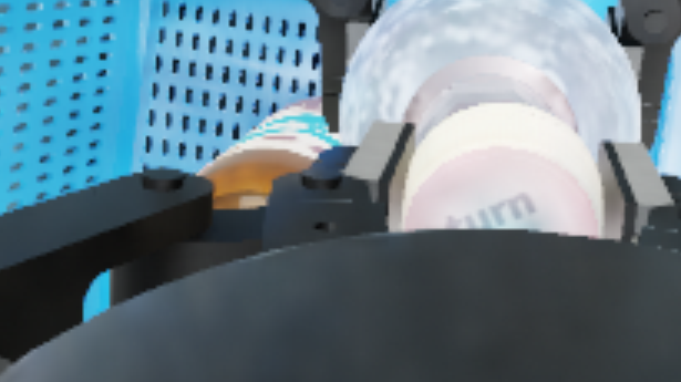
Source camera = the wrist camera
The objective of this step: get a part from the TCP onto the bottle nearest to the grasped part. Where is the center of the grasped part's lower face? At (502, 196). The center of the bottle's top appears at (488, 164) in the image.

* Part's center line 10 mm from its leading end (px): (501, 221)
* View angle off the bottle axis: 11°
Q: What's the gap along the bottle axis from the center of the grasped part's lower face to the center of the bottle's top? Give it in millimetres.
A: Unclear when looking along the axis: probably 0 to 16 mm. A side view would settle it.
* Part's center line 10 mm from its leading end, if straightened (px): (503, 211)
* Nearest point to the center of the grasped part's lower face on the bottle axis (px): (488, 171)
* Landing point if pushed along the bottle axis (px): (502, 188)
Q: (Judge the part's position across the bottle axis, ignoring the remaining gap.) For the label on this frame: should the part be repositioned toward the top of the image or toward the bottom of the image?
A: Top
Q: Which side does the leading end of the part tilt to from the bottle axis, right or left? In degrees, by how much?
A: 1° right
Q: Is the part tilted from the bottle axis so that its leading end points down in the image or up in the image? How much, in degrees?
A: 9° up
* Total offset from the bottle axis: 4.5 mm
